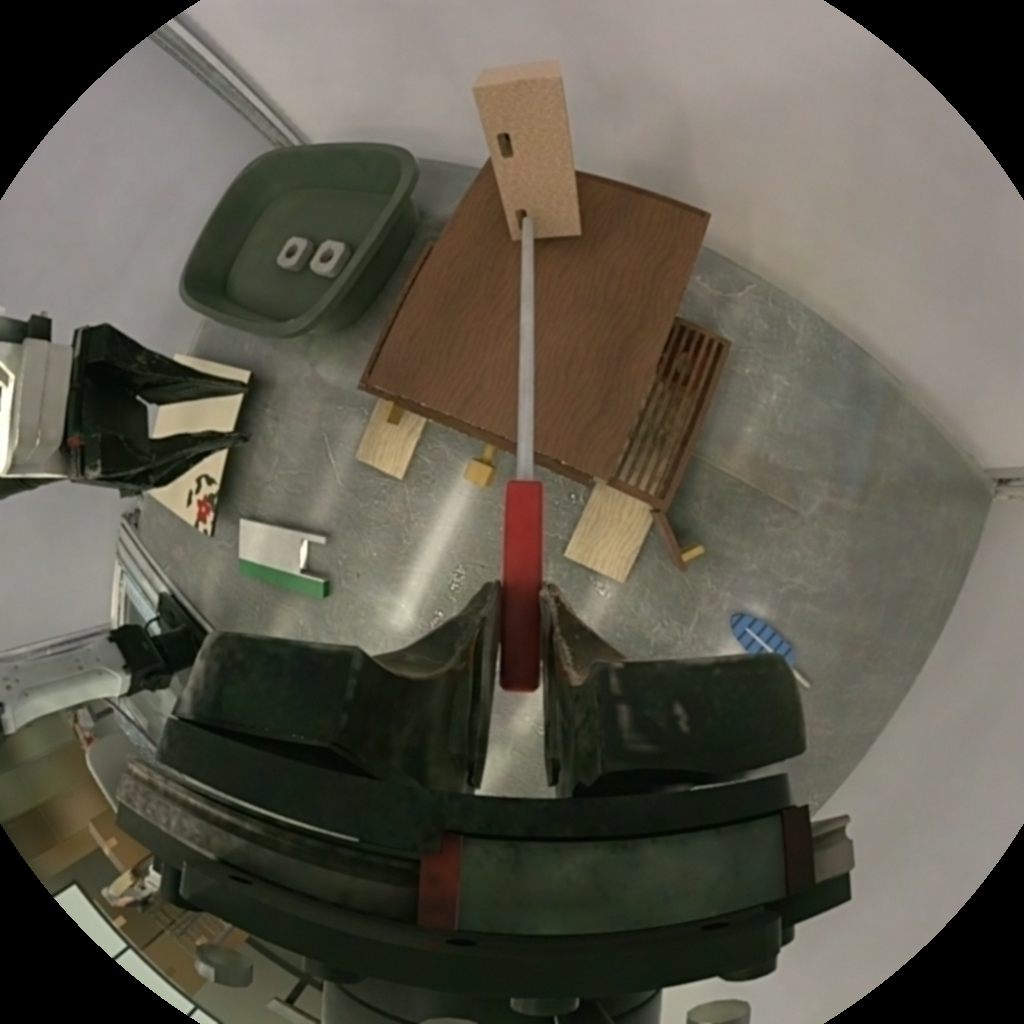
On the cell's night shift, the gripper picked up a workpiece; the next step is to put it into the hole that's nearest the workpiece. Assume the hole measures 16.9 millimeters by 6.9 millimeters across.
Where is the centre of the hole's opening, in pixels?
(522, 219)
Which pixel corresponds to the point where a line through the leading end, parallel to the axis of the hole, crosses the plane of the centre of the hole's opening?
(528, 217)
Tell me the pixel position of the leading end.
(527, 227)
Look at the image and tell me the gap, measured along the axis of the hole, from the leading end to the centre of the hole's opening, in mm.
12.1
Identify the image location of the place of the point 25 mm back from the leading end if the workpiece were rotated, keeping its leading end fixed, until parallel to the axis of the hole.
(526, 249)
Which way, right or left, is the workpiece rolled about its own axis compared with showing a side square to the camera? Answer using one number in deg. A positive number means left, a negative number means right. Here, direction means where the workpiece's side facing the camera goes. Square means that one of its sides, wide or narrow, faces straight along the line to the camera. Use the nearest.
+1
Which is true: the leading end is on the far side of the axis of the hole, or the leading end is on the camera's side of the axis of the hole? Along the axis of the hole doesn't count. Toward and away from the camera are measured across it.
Camera's side
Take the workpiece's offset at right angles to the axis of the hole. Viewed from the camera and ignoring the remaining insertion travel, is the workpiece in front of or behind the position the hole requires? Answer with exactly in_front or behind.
in_front
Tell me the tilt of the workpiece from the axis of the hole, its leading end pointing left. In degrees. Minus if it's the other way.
+2
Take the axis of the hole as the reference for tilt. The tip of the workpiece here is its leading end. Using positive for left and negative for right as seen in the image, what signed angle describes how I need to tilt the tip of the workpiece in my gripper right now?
-2°
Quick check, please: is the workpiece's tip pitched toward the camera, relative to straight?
Yes
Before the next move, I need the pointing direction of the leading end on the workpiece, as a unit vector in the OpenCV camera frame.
[0.03, -0.96, 0.27]
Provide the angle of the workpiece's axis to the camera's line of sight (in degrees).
35
